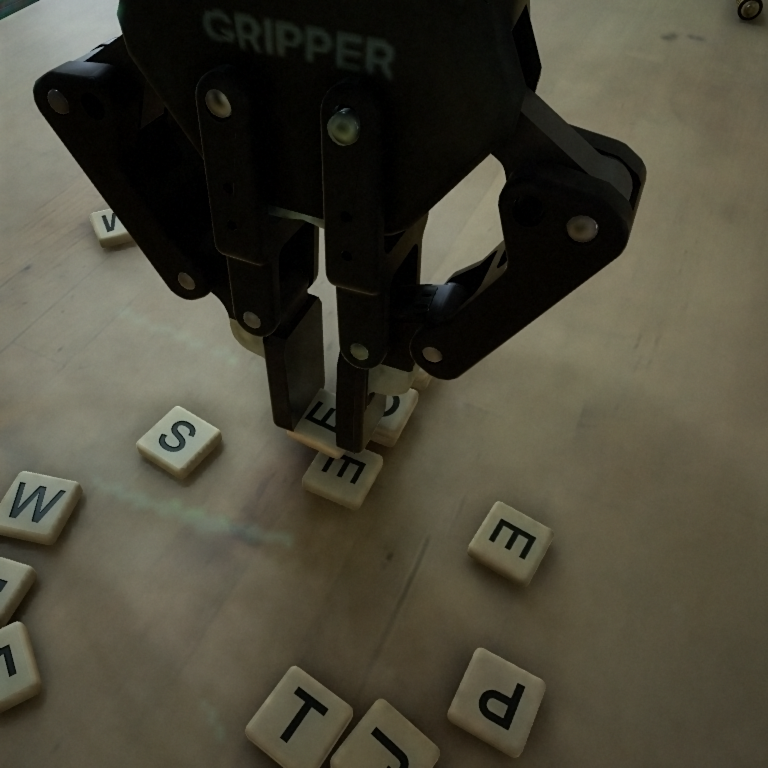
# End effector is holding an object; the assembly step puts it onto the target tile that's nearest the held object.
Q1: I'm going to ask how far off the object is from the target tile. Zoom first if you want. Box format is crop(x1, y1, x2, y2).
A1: crop(230, 320, 430, 520)
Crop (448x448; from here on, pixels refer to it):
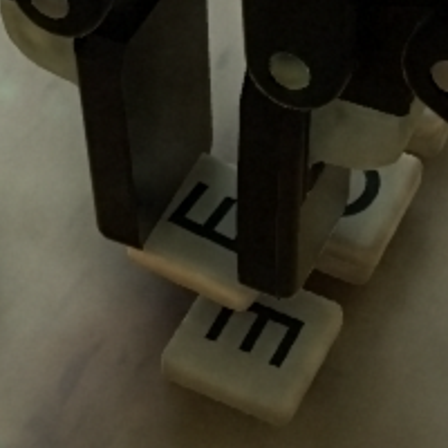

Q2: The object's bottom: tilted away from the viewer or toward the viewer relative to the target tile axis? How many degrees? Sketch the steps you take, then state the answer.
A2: If it were straight, the object would be seen about 36° from end-on
It's seen about 39° from end-on
Its back end leans 39 - 36 = 3° away from the viewer, so its bottom points toward the viewer
Answer: 3 degrees toward

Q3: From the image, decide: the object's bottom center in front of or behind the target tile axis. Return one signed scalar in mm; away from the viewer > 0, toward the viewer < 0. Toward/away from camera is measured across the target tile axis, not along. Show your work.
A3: Bottom at (221, 238), target tile at (253, 330)
Gap along the axis ≈ 4.7 mm
Pushed straight on, it lands at (221, 258)
Its miss has a component of 72.8 px away from the viewer
Scale that way ≈ 6.12 px/mm
Offset = 72.8 / 6.12 = 11.9 mm
Answer: +11.9

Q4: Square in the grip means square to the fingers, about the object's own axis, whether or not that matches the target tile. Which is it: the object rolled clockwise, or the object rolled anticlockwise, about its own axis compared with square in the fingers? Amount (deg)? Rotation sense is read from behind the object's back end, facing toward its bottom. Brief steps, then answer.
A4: Across its bottom, its midline runs from (162, 211) to (281, 266)
Square in the fingers, that would run from (158, 216) to (284, 260)
So it's rolled about 6° clockwise
Answer: 6 degrees clockwise

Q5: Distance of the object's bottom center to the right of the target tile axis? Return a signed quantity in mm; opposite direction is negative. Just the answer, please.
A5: -4.1

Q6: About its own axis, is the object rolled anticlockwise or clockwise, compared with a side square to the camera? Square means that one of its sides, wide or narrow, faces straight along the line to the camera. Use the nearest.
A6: clockwise

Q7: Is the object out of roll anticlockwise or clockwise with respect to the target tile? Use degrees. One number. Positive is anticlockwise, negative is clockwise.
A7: -5

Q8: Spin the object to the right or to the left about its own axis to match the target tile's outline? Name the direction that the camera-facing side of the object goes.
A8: right
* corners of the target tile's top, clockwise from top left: (222, 252), (347, 303), (286, 414), (155, 358)
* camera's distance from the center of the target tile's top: 20.9 cm
